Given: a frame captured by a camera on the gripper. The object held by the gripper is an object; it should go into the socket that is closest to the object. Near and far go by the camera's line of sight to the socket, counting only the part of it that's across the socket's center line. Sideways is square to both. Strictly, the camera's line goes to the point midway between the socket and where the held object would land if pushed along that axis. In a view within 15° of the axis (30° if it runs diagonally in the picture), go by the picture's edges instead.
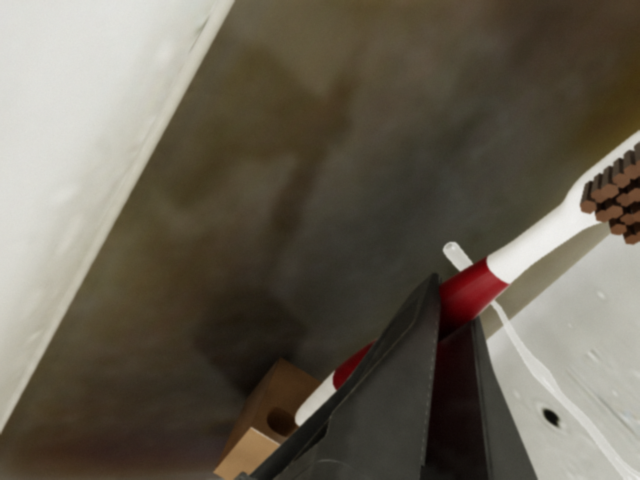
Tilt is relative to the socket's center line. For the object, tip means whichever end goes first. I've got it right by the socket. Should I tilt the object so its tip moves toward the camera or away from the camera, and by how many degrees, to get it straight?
Tip toward the camera, 9°

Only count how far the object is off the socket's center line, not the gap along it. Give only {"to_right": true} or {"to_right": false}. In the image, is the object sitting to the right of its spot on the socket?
{"to_right": true}

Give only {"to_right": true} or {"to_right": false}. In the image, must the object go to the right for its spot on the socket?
{"to_right": false}
